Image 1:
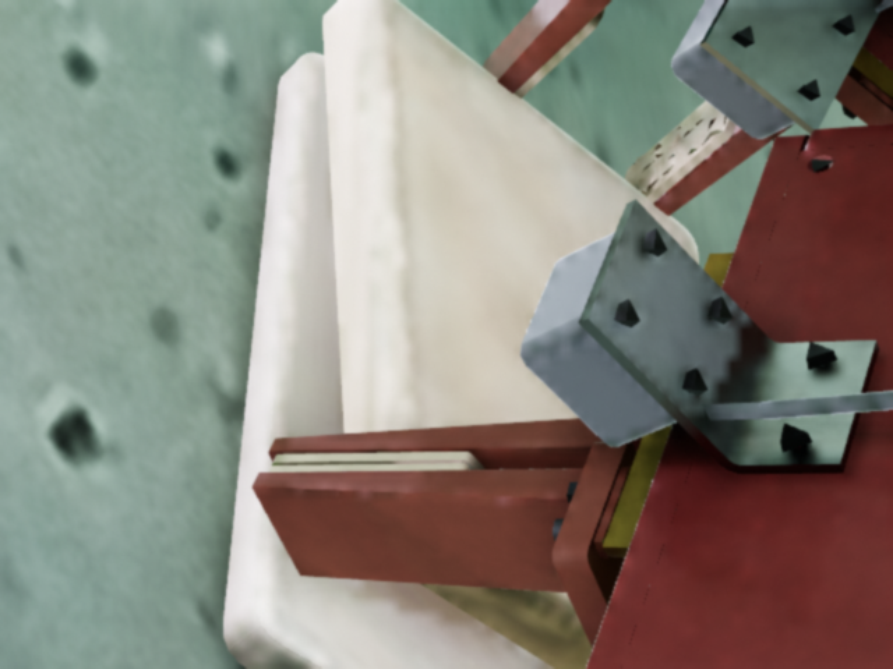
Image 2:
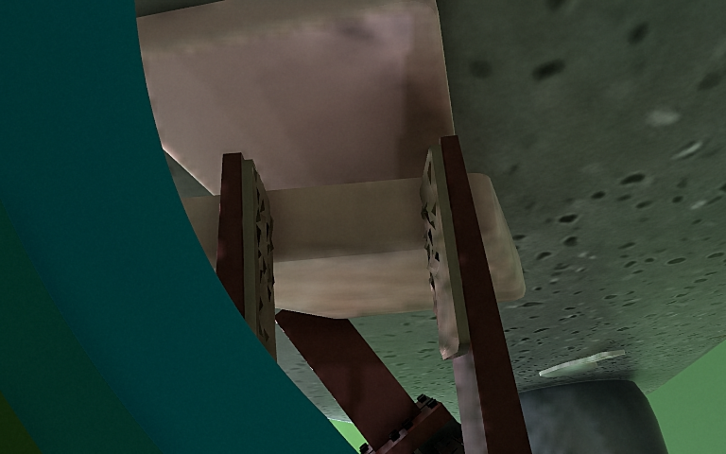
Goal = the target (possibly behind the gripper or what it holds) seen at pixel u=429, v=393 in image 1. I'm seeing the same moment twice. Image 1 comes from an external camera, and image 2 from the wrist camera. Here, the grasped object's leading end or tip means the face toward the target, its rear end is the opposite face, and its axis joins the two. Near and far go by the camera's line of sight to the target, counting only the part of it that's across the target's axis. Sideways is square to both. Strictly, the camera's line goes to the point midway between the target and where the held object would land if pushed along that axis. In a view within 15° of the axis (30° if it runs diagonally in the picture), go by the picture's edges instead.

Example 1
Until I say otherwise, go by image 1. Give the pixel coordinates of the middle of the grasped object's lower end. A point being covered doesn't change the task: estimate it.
[495, 362]
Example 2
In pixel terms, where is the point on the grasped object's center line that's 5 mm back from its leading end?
[510, 350]
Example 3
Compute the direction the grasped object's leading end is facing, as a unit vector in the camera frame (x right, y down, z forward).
[-0.57, 0.47, 0.68]
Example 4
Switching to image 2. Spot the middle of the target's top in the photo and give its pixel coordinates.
[345, 200]
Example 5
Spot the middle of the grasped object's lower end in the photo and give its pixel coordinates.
[364, 243]
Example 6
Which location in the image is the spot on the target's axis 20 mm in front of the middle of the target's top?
[352, 257]
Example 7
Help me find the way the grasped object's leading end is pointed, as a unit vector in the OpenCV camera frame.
[-0.09, -0.95, 0.28]
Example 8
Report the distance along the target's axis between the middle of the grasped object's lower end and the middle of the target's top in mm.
16.1 mm
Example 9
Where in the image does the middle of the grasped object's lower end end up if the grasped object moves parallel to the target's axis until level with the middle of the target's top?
[358, 198]
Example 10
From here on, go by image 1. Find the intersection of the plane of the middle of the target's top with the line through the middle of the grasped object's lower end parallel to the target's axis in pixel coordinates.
[445, 404]
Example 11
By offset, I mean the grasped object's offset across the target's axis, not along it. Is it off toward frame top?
No
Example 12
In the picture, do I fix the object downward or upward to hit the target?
Fix it upward in the picture.
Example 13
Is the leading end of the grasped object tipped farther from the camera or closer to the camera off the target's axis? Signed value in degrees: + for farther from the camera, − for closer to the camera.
8.0
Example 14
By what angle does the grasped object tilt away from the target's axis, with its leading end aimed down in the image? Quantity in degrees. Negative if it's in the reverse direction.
-1.2
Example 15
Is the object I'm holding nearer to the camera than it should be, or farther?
It's farther than it should be.
